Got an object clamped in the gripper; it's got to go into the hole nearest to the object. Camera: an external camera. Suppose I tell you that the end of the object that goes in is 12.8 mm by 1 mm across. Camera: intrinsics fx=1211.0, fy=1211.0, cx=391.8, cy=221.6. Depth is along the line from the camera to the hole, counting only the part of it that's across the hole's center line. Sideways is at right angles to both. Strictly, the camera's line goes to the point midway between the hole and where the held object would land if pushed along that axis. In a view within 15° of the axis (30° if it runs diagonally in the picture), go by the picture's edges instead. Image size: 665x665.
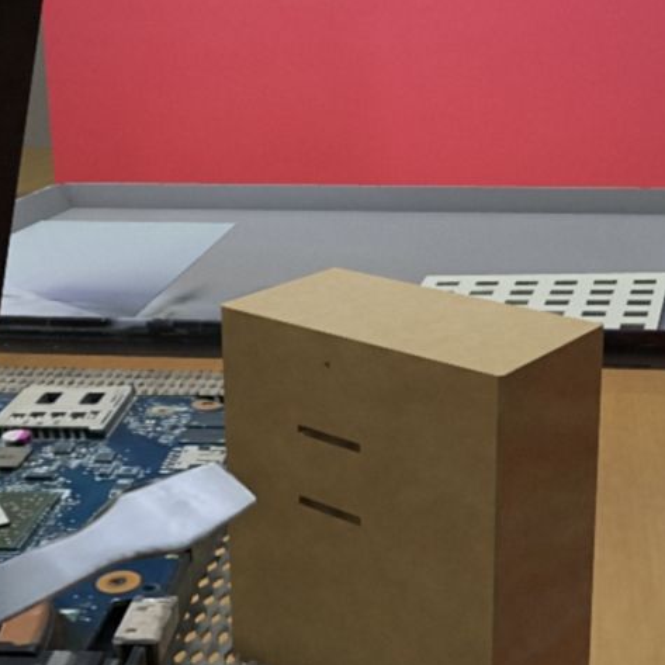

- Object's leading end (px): [239, 480]
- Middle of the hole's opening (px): [328, 438]
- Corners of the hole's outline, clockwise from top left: [297, 424], [360, 444], [360, 453], [297, 433]
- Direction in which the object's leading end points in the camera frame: [0.61, -0.17, 0.78]
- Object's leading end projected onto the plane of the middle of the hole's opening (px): [325, 438]

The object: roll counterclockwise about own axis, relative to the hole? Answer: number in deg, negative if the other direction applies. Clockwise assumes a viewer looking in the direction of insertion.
-18

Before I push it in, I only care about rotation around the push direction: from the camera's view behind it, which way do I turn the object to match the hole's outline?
Counterclockwise

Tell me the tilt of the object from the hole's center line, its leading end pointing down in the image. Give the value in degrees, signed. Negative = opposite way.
0

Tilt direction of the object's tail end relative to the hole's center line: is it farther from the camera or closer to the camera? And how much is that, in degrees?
0°

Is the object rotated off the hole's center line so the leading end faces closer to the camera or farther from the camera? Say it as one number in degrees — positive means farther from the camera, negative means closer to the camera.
0
